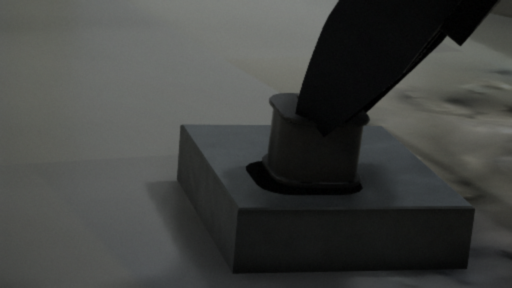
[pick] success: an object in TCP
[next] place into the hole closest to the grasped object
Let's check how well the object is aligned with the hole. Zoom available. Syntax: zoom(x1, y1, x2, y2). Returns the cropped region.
zoom(170, 0, 430, 260)
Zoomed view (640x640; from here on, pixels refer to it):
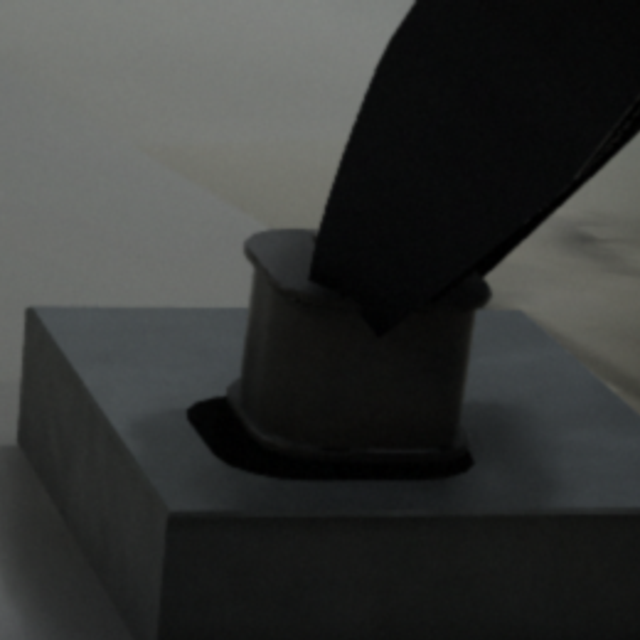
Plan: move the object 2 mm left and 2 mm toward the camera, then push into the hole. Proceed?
Not yet. Tilt the object's tail end 2 deg away from the camera, pivoting on its bottom. Then make that move, and push it straight in.
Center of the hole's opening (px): x=328, y=436
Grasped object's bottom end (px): x=346, y=422
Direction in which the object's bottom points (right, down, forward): [-0.11, 0.94, 0.32]
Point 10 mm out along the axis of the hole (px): x=336, y=356
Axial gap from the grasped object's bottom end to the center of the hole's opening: 1 mm
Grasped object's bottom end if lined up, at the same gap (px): x=329, y=426
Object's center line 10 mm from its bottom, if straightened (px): x=354, y=343
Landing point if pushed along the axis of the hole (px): x=345, y=432
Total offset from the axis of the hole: 3 mm
